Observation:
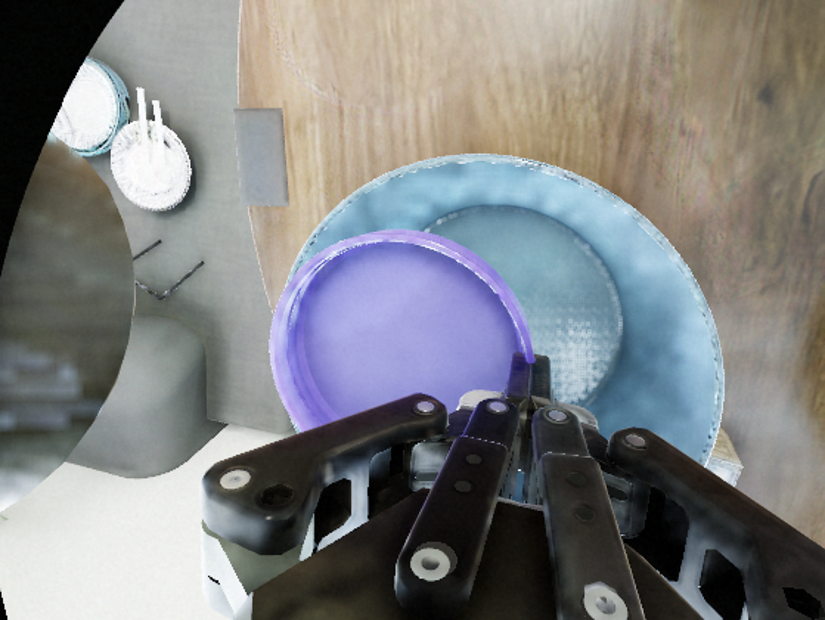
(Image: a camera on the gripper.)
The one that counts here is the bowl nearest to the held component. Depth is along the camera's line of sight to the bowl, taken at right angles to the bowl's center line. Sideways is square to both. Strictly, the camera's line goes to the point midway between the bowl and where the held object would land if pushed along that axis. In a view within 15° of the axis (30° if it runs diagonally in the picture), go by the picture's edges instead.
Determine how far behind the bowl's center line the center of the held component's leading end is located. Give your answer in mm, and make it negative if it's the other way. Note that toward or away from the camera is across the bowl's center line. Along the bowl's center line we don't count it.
-4.9
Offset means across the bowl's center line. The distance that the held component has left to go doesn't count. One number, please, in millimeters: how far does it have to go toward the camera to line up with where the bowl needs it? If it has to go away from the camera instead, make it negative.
-4.9 mm
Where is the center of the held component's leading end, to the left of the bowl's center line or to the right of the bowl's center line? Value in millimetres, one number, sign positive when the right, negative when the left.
-29.4
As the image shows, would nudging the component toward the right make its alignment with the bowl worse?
No
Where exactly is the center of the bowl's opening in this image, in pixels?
(479, 382)
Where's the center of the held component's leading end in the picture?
(408, 350)
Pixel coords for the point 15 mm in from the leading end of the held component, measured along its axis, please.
(395, 368)
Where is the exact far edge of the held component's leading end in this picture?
(365, 444)
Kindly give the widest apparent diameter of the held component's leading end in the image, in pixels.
248 px
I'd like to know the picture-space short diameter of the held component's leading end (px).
220 px
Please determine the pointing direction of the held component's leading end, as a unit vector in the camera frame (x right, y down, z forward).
[0.21, -0.21, 0.96]
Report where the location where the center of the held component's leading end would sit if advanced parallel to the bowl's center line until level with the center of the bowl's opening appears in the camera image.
(416, 337)
